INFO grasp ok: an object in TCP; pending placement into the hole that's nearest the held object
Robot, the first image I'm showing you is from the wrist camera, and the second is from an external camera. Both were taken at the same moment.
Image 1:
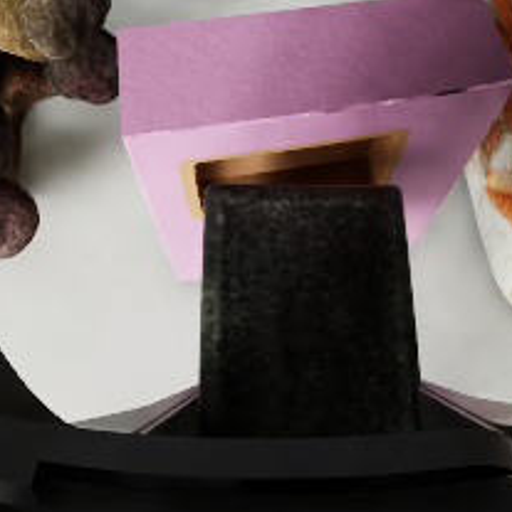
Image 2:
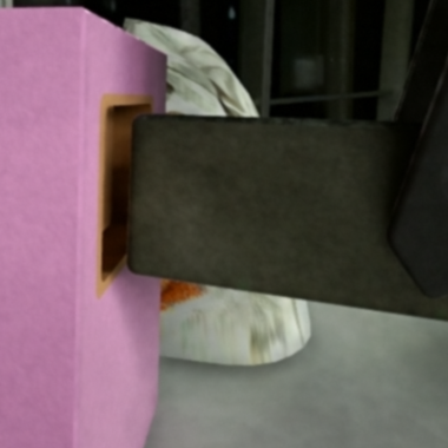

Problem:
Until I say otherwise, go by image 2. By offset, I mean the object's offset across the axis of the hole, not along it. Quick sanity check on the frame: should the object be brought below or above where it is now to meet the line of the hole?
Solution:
Above

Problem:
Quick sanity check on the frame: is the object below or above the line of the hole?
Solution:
Below

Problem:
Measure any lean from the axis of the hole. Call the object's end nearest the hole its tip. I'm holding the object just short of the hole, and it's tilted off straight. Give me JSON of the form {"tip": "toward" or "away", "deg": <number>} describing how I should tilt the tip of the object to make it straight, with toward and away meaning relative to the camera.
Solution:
{"tip": "toward", "deg": 9}

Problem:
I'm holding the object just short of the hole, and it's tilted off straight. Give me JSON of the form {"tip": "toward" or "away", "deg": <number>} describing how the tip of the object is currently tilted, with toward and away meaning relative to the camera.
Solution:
{"tip": "away", "deg": 9}

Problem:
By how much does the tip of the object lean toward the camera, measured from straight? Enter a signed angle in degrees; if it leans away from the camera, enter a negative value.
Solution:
-9°
